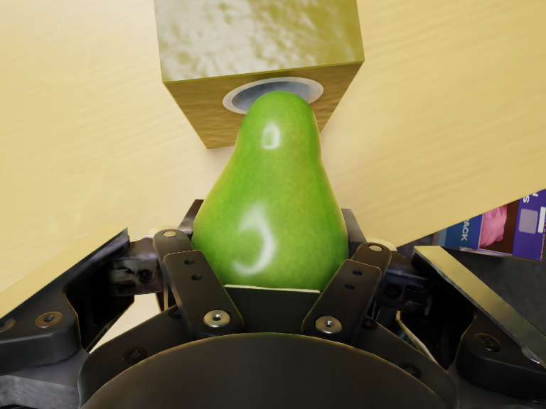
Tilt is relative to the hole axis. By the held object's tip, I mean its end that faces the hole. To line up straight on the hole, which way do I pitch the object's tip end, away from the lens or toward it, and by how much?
Away from the lens, 2°
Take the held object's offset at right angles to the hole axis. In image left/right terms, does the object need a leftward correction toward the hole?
Yes
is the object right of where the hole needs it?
yes
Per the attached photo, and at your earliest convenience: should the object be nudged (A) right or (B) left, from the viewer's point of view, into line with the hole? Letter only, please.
B
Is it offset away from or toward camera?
Toward
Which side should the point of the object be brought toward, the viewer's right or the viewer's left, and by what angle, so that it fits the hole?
The viewer's left, 12°
